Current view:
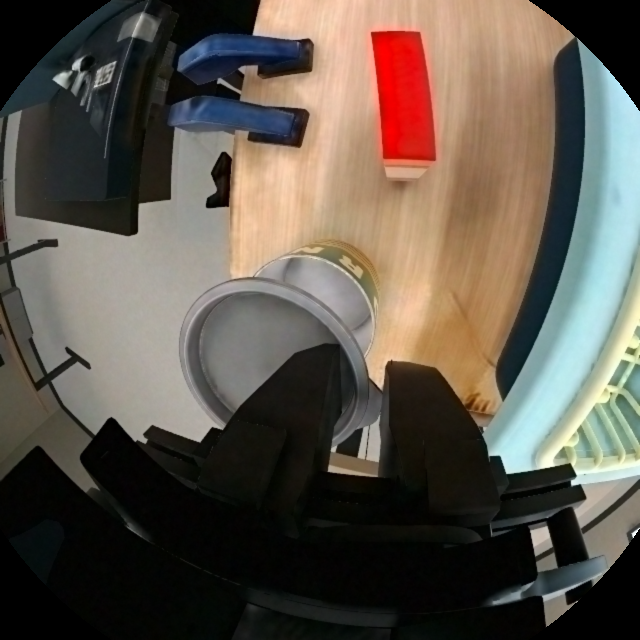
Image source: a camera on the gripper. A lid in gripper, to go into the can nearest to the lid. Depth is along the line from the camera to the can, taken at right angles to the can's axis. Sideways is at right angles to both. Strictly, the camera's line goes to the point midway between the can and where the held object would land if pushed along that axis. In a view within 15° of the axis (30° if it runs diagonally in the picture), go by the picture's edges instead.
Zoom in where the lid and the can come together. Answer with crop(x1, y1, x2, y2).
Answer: crop(160, 180, 470, 490)
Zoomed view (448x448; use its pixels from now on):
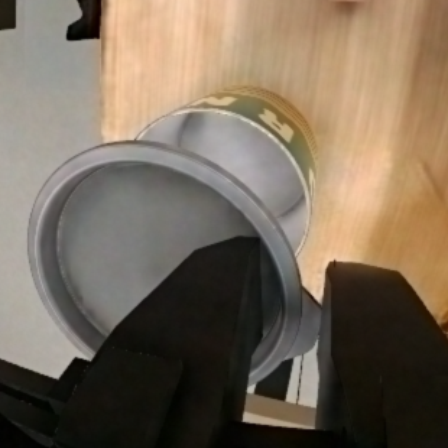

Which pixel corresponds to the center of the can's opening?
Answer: (208, 208)

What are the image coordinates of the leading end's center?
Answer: (160, 275)

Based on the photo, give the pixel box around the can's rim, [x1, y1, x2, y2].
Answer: [122, 111, 306, 287]

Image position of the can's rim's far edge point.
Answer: (166, 267)

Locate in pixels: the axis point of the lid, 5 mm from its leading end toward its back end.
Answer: (152, 286)

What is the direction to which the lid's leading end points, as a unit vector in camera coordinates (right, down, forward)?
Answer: [0.21, -0.35, 0.91]

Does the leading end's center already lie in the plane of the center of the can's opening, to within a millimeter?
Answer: No

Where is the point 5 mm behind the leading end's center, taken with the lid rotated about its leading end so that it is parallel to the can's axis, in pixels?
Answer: (152, 287)

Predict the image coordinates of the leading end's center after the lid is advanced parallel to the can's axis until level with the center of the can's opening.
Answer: (208, 208)

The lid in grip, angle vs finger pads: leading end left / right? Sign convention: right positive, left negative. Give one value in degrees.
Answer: -0.6

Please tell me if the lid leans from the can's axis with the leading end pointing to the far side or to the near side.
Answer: Far side
